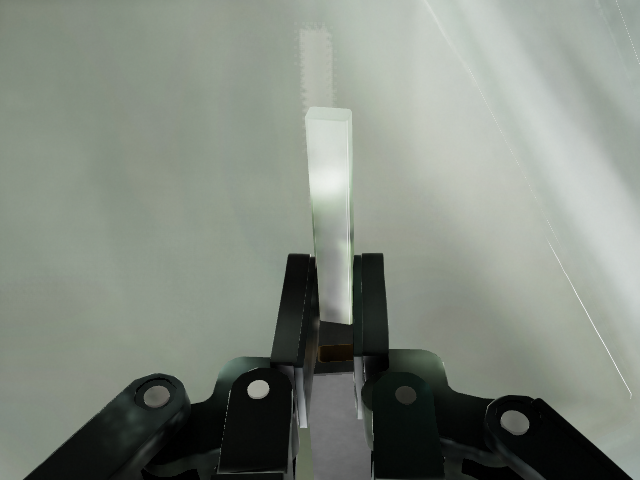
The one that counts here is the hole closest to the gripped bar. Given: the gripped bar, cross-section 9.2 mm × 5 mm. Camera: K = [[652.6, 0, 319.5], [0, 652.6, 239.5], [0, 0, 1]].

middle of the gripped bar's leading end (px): (337, 316)
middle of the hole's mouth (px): (339, 352)
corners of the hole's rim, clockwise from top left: (319, 346), (358, 343), (360, 359), (319, 362)
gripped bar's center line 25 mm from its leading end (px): (334, 244)
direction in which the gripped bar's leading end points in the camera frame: [0.05, 0.77, 0.63]
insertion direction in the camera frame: [0.05, 0.87, 0.49]
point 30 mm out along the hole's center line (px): (334, 257)
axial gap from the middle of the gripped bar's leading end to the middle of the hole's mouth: 10 mm
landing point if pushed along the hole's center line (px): (338, 347)
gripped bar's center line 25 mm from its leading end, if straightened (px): (333, 233)

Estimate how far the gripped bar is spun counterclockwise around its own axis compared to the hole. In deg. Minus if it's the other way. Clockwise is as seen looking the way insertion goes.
-15

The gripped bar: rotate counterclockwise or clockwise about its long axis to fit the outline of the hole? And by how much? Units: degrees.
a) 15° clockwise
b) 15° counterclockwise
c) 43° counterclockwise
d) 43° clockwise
b

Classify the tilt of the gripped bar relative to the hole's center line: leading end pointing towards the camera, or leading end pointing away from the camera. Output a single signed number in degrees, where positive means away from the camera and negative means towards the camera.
+10

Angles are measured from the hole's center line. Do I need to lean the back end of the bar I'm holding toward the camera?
No.

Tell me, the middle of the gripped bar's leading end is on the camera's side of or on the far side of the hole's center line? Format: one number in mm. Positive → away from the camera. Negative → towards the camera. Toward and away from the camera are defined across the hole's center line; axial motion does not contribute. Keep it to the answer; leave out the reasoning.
+2

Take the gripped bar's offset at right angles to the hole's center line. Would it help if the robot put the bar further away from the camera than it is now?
No

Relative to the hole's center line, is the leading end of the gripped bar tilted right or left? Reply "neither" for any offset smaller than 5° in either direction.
neither

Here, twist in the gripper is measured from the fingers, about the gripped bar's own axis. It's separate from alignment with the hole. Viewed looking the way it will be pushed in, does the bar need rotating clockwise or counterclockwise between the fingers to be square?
counterclockwise

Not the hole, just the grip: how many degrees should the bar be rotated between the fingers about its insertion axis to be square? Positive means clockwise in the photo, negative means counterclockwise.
-11°
